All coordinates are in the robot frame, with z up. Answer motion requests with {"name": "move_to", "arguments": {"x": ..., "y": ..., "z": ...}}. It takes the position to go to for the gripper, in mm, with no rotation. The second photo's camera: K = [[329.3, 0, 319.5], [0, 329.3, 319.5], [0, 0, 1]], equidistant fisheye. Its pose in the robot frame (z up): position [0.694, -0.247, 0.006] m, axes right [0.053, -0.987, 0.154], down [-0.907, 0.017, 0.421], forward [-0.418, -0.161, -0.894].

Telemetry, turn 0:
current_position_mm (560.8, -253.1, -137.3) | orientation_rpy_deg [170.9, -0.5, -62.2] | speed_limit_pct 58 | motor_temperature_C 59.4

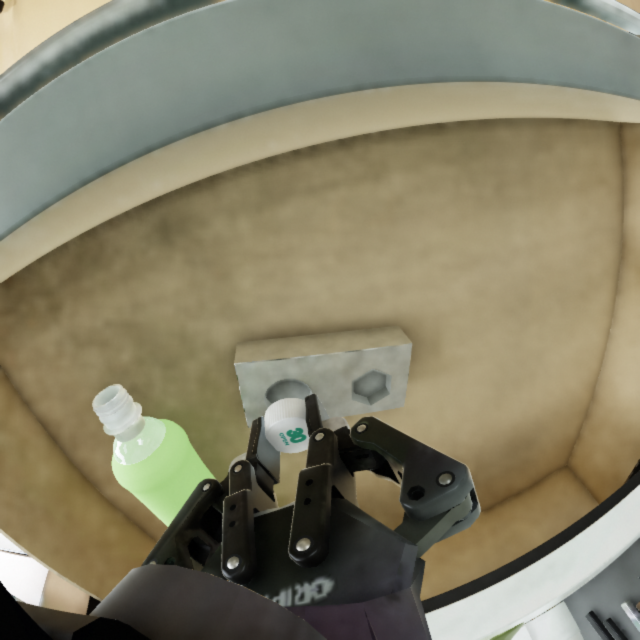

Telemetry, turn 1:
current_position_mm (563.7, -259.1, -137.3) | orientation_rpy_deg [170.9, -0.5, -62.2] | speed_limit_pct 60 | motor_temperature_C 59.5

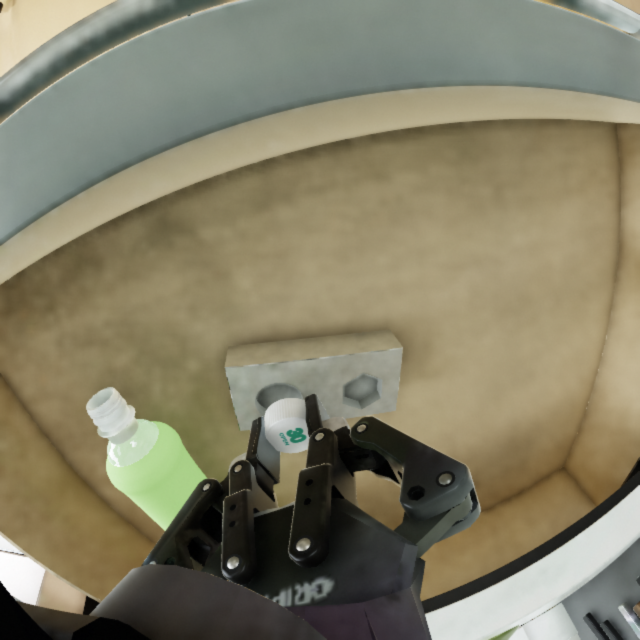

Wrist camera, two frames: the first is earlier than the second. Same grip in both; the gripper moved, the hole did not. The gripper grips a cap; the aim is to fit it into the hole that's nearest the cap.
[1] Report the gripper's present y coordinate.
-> -259.1 mm

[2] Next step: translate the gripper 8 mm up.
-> {"name": "move_to", "arguments": {"x": 563.7, "y": -259.1, "z": -129.3}}

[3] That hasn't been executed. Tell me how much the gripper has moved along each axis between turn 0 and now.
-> (2.9, -6.0, 0.0)

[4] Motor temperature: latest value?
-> 59.5 C
